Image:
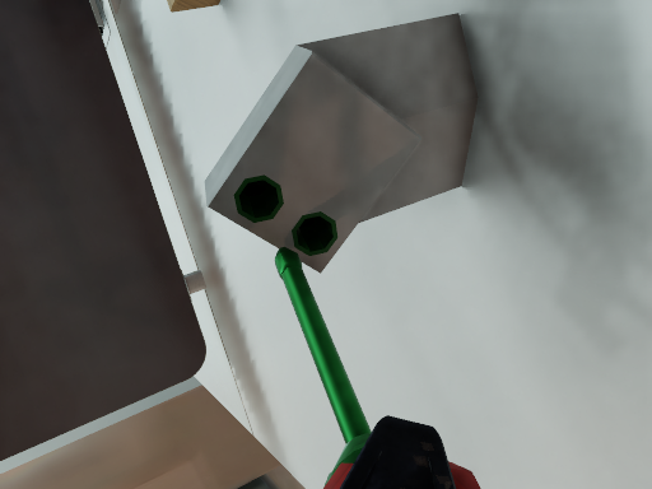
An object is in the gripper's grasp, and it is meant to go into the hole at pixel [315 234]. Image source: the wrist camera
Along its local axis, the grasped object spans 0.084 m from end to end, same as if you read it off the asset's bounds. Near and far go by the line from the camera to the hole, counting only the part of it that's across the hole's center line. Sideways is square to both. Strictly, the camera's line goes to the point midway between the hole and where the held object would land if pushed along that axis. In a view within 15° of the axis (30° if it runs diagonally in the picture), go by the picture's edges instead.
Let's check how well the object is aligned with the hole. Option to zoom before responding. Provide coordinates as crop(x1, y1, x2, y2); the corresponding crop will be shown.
crop(170, 170, 360, 360)
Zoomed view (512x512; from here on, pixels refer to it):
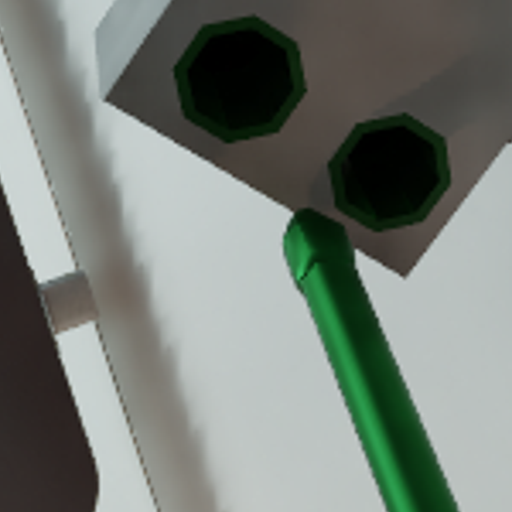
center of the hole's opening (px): (390, 173)
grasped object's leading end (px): (303, 216)
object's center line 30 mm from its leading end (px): (401, 459)
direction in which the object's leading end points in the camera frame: [-0.32, -0.66, 0.68]
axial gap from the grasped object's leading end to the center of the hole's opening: 2 mm
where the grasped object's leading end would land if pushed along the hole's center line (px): (300, 209)
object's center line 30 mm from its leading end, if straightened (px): (360, 365)
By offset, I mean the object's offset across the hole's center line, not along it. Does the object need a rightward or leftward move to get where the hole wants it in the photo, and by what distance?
Rightward, 9 mm
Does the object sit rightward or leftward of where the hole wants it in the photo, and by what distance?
Leftward, 9 mm
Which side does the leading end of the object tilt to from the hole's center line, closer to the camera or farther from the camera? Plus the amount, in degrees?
closer, 22°
